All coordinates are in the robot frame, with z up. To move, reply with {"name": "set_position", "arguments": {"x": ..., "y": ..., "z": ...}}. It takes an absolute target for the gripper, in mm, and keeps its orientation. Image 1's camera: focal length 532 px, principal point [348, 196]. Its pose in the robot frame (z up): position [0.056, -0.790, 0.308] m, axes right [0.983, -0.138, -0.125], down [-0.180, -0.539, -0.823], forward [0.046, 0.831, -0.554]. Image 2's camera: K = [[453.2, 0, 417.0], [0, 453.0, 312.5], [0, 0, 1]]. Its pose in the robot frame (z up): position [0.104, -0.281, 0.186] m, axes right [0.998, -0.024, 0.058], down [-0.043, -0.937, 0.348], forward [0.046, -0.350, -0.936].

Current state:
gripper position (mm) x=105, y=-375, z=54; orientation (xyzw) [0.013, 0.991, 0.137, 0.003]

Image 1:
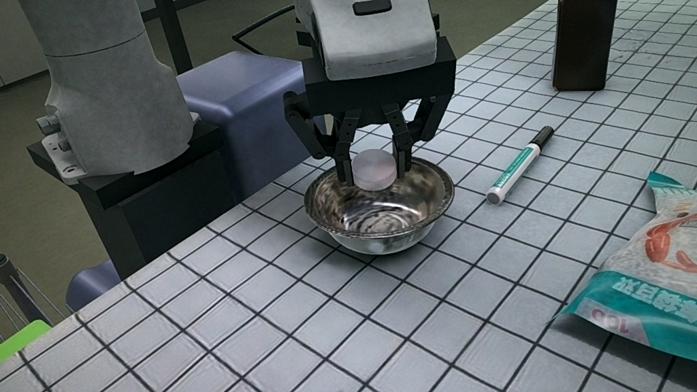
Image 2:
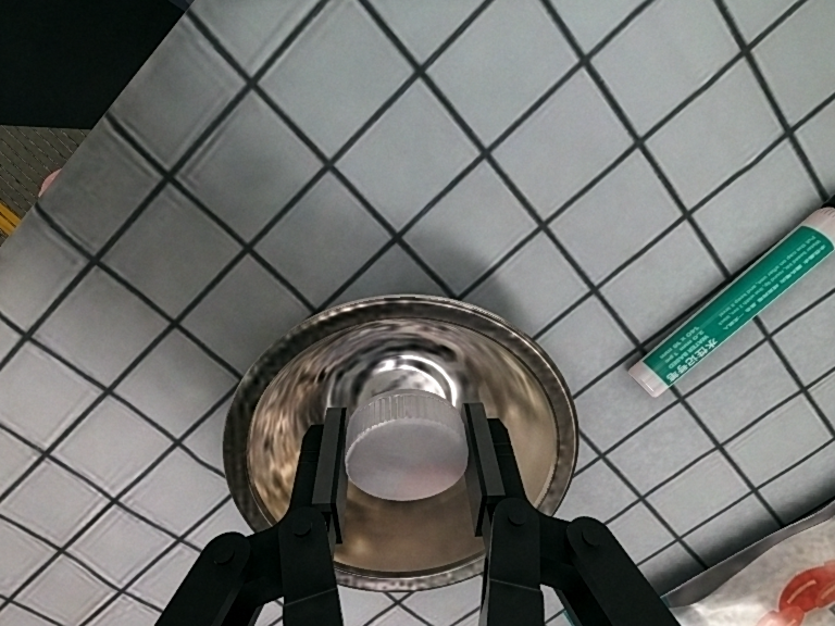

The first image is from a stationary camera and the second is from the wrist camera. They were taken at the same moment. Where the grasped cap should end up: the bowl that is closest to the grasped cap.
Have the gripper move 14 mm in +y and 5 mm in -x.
{"name": "set_position", "arguments": {"x": 100, "y": -361, "z": 54}}
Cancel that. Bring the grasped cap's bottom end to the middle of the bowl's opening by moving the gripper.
{"name": "set_position", "arguments": {"x": 105, "y": -393, "z": 48}}
